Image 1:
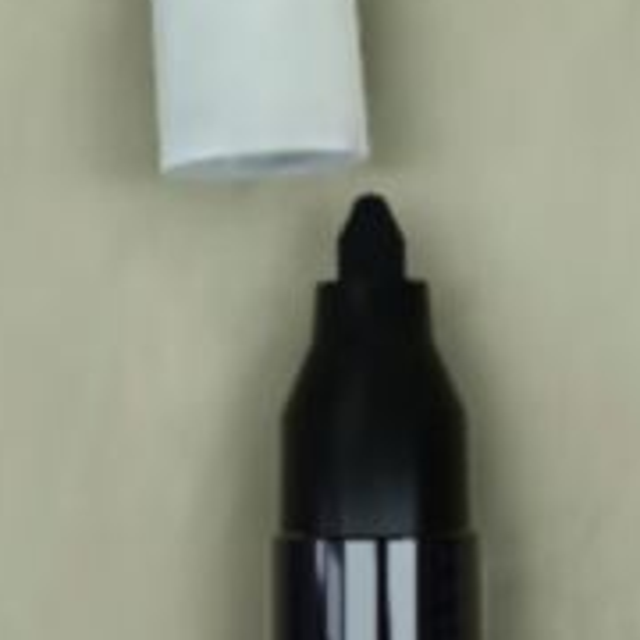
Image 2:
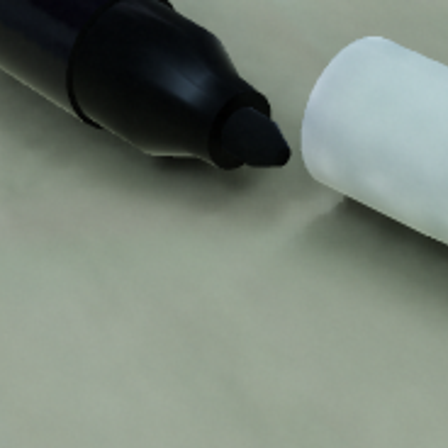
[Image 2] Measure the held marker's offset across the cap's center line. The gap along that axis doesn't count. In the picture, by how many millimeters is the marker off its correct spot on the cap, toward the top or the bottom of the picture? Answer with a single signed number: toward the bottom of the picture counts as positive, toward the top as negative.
+6.6 mm

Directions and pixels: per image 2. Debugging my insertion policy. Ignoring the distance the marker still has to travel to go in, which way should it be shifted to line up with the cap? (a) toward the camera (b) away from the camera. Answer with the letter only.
b

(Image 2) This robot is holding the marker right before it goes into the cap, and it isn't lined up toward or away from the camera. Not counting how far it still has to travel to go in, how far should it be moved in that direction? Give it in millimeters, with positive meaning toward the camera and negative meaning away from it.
-3.5 mm

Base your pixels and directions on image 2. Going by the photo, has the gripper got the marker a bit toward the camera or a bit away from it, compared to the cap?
A bit toward the camera, 3.5 mm.

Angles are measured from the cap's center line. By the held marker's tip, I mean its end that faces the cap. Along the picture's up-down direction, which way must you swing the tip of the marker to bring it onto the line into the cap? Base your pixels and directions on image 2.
Upward

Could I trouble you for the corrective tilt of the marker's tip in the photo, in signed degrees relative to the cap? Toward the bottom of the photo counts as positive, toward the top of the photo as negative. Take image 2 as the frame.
-3.6°
